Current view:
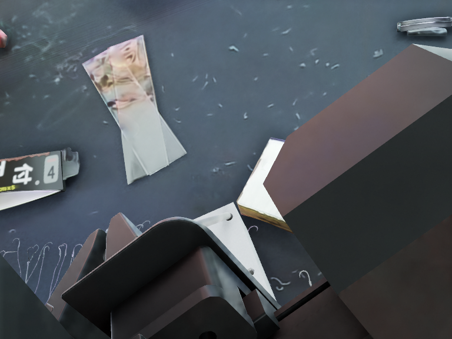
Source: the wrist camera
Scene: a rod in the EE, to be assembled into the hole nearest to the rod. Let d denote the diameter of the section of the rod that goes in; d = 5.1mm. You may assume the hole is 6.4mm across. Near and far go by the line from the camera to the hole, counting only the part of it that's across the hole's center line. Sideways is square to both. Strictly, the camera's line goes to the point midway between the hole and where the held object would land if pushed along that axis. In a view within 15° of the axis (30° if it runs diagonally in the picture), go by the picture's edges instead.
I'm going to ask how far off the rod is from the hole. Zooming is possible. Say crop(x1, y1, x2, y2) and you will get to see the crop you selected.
crop(190, 160, 290, 260)
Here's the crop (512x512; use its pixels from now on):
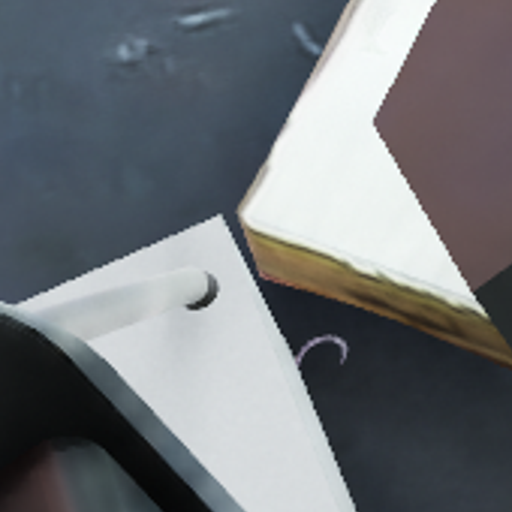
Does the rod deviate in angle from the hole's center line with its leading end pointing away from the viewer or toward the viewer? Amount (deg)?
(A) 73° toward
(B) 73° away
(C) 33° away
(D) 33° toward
C
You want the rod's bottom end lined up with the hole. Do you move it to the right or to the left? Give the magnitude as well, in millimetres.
0 mm
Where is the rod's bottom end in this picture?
(190, 284)
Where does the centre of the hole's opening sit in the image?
(197, 290)
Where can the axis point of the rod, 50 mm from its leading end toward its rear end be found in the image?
(130, 305)
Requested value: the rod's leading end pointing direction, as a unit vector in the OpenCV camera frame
[0.15, 0.03, 0.99]
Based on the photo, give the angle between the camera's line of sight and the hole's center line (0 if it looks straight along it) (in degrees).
34°
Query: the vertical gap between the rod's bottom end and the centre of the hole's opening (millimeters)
2 mm
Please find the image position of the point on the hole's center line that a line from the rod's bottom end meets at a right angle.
(193, 283)
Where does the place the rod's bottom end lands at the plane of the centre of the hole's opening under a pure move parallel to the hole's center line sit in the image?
(194, 291)
